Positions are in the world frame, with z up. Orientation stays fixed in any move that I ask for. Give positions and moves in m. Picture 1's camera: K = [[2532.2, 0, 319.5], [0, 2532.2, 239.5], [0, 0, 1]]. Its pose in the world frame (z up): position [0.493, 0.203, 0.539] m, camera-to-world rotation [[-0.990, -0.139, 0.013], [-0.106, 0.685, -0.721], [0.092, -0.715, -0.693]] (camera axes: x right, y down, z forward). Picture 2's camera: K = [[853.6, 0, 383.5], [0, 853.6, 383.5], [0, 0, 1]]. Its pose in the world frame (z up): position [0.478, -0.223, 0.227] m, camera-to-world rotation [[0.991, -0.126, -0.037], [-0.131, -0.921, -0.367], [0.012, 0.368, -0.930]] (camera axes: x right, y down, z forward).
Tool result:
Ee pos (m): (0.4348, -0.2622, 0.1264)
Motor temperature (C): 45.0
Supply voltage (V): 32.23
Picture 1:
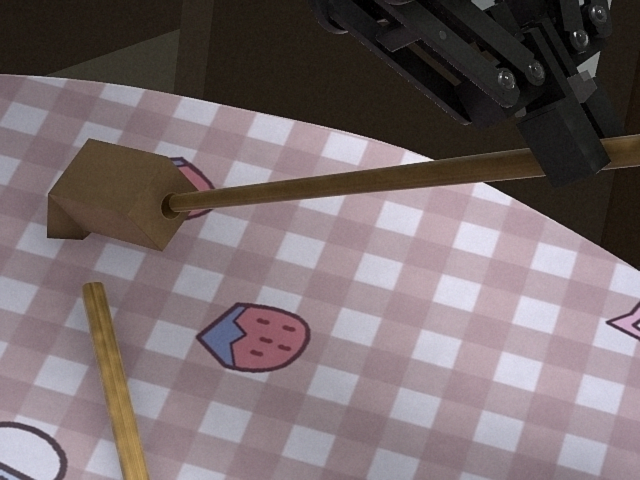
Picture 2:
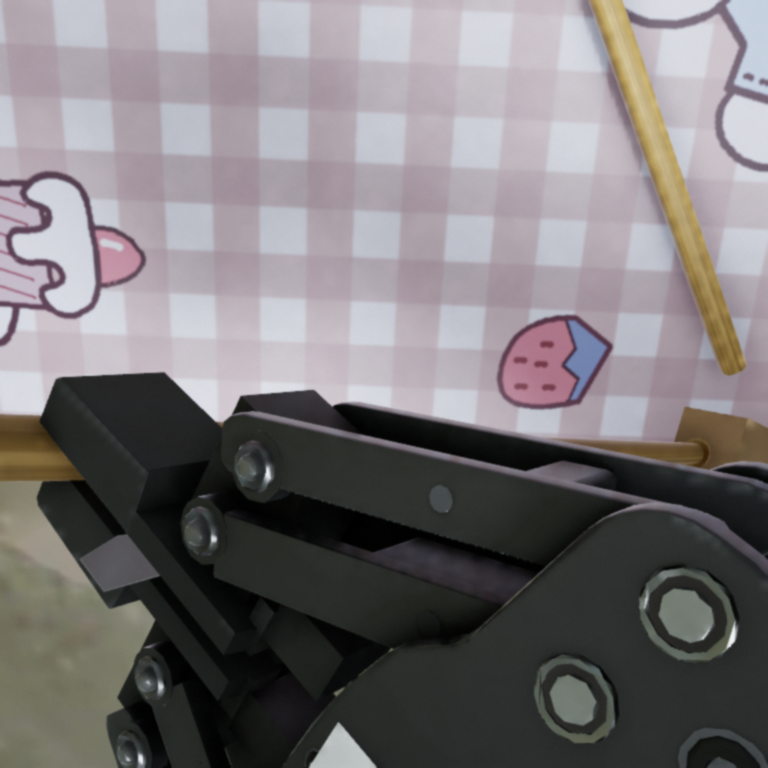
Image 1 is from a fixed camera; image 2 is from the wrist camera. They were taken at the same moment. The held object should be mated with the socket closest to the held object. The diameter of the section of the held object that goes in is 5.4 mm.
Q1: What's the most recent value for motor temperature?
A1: 45.0 C
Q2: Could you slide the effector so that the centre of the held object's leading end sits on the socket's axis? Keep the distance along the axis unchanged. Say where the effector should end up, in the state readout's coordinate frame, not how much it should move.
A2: (0.4337, -0.2623, 0.1249)
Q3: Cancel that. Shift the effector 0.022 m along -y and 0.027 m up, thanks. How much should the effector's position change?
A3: (0.0000, -0.0220, 0.0270)
